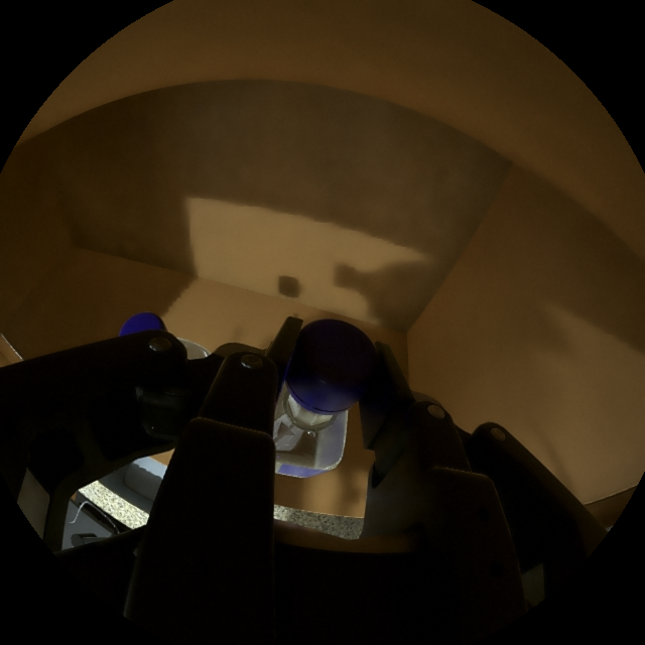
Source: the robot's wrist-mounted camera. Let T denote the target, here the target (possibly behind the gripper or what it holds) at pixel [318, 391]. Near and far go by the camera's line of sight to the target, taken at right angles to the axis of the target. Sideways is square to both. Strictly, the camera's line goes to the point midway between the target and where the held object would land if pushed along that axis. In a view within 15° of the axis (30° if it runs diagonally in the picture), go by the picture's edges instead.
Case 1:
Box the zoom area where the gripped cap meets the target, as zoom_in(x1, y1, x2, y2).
zoom_in(260, 320, 400, 460)
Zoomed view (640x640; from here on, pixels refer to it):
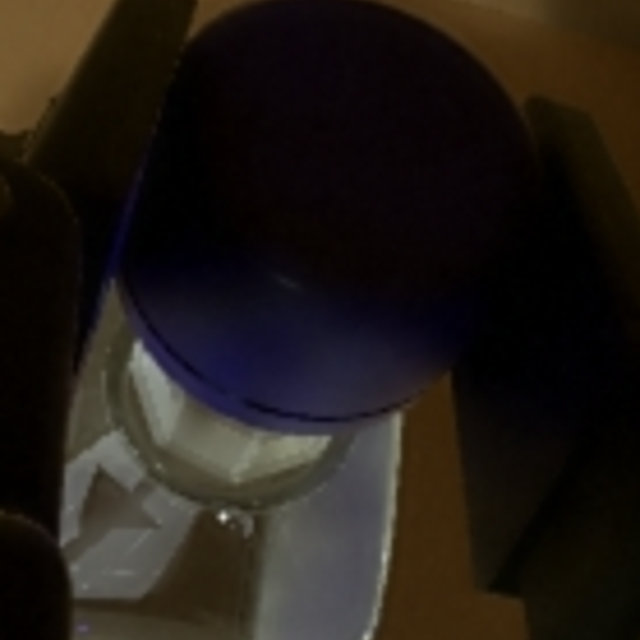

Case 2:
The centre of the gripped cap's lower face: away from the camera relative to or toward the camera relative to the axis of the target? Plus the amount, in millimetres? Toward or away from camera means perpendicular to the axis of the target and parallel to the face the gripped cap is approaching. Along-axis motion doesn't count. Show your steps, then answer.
Bottom at (293, 266), target at (265, 327)
Gap along the axis ≈ 24.8 mm
Pushed straight on, it lands at (242, 370)
Its miss has a component of 48.4 px toward the camera
Scale that way ≈ 8.69 px/mm
Offset = 48.4 / 8.69 = 5.6 mm
So: Toward, 5.6 mm

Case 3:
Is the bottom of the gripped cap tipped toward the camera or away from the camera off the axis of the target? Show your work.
Bottom at (293, 266)
20 mm back along its center line: (367, 125)
If it were straight, that would be at (354, 140)
The difference has a component of 20.5 px away from the camera
At about 11.55 px/mm, that's 20.5 / 11.55 = 1.8 mm
Its upper end leans asin(1.8 / 20) = 5° that way, so its bottom points toward the camera
So: Toward
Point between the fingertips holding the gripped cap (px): (328, 150)
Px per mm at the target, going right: 9.5
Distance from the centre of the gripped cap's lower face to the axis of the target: 5.6 mm
